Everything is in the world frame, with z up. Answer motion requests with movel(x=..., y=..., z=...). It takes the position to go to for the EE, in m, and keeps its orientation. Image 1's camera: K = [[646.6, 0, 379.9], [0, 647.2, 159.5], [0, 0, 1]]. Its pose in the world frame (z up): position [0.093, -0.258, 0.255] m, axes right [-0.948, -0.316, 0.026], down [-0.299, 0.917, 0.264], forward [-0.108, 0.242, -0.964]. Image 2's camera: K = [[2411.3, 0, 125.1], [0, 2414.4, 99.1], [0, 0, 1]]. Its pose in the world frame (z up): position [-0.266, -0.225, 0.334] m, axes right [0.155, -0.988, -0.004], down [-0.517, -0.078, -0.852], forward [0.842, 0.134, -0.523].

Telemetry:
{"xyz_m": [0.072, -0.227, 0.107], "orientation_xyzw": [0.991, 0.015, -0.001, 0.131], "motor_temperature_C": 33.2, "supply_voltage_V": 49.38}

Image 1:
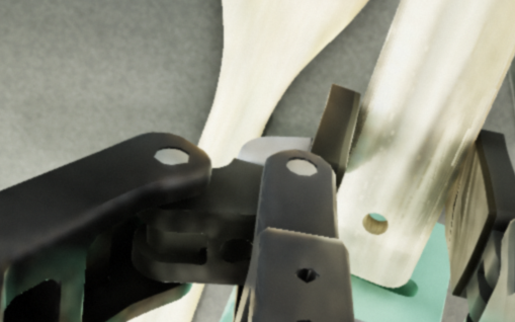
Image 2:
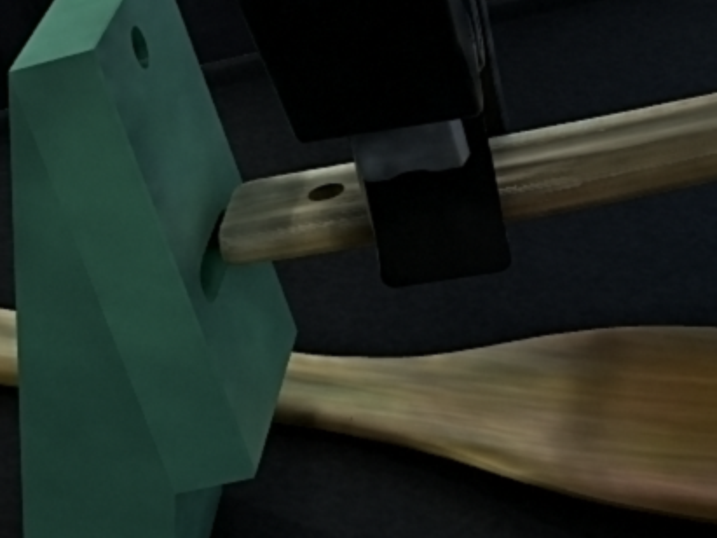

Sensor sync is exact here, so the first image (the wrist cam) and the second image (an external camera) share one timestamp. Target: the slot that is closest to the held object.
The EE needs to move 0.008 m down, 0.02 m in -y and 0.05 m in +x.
movel(x=0.122, y=-0.247, z=0.099)
